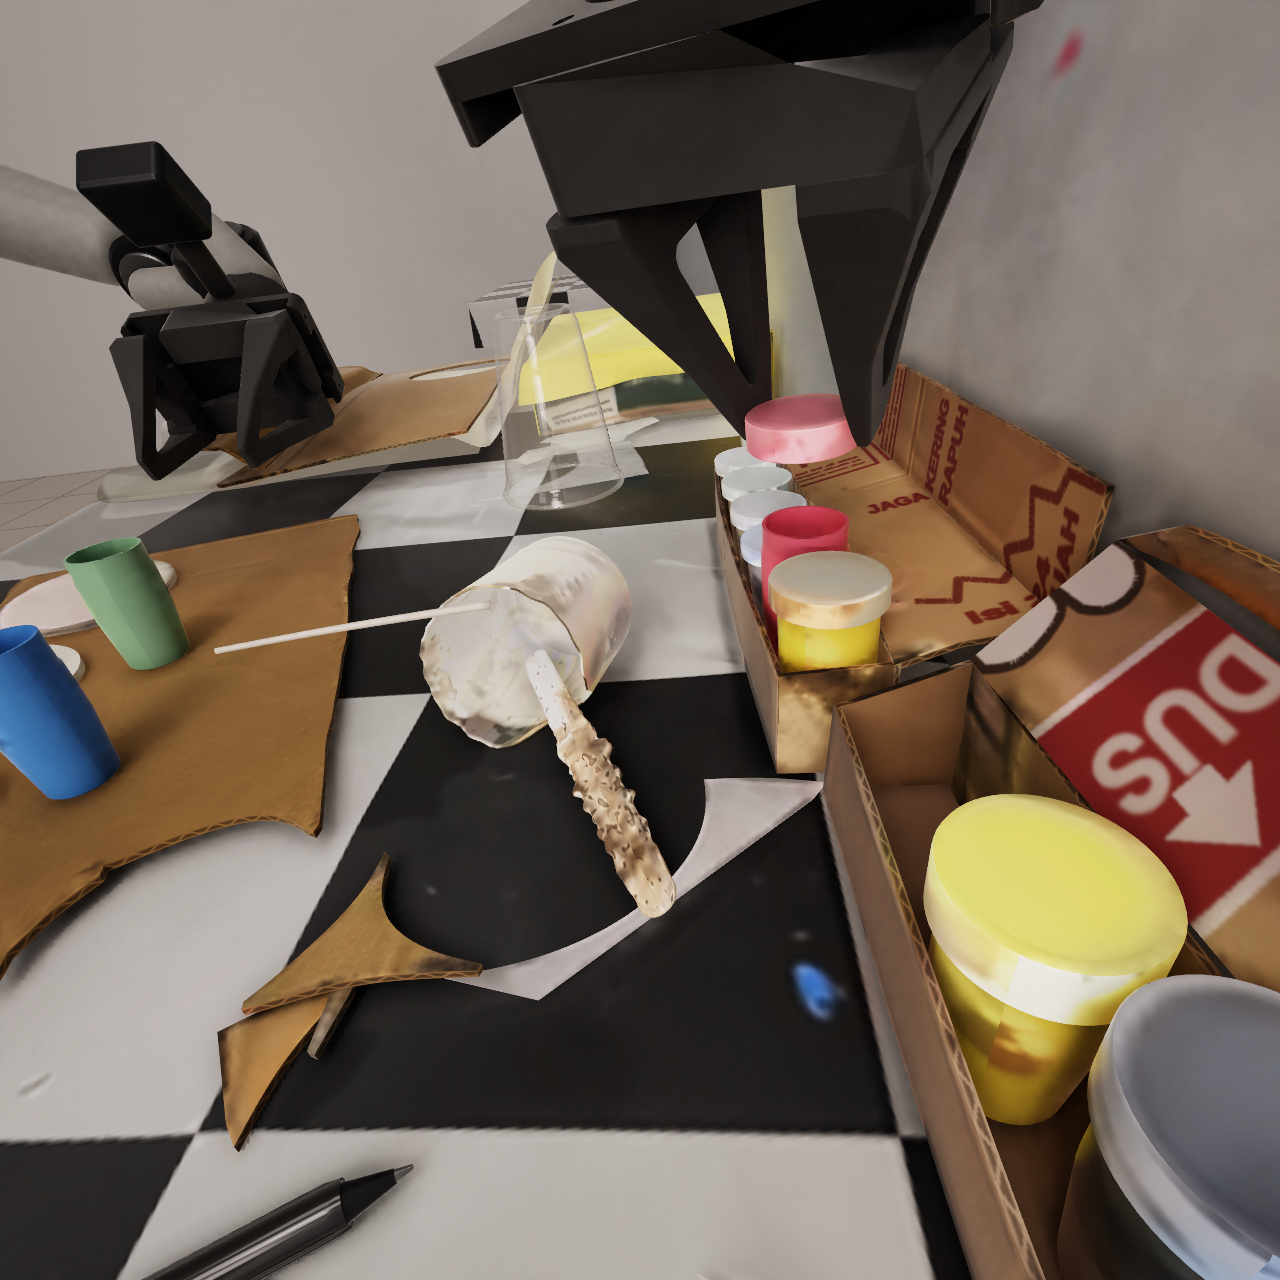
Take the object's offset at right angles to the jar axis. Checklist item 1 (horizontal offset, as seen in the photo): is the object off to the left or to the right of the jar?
Left
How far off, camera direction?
2 mm too close to the camera.
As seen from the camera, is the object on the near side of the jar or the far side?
near
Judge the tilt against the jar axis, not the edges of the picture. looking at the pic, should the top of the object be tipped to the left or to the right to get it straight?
right
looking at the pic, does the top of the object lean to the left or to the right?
left
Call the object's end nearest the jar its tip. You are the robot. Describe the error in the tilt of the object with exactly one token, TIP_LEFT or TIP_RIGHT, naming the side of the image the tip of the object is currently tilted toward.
TIP_RIGHT
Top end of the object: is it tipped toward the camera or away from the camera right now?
toward
